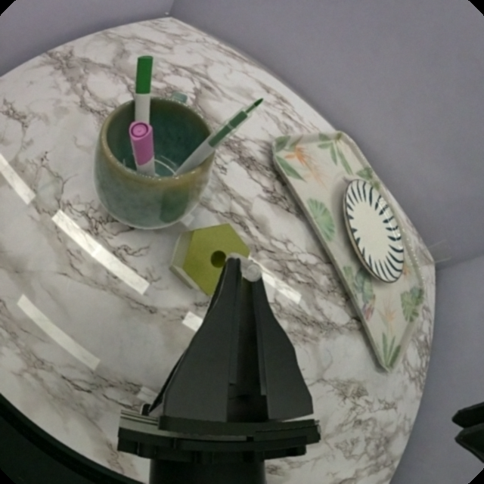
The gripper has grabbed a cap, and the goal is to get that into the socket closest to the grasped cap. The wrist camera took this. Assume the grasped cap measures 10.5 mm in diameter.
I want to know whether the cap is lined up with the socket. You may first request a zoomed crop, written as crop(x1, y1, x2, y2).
crop(170, 210, 290, 330)
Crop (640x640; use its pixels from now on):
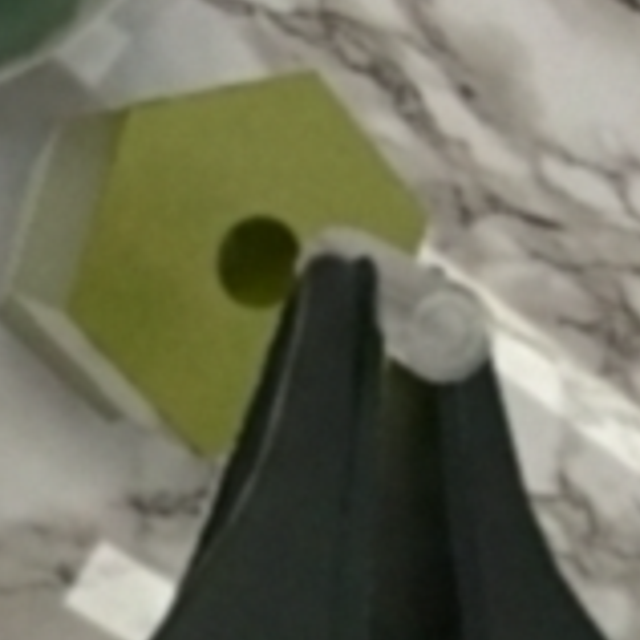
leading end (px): (338, 269)
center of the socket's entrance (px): (260, 262)
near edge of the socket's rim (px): (216, 255)
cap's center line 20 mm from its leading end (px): (384, 296)
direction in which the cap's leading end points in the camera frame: [-0.27, -0.06, 0.96]
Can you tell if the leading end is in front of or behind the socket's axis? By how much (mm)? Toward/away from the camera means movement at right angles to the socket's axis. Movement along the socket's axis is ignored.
4.9 mm in front
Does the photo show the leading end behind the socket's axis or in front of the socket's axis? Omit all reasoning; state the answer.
in front
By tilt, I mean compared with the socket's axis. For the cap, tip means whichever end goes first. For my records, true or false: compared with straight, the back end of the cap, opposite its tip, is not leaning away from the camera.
True
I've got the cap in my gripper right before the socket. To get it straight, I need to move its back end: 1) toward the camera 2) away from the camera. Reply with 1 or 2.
2
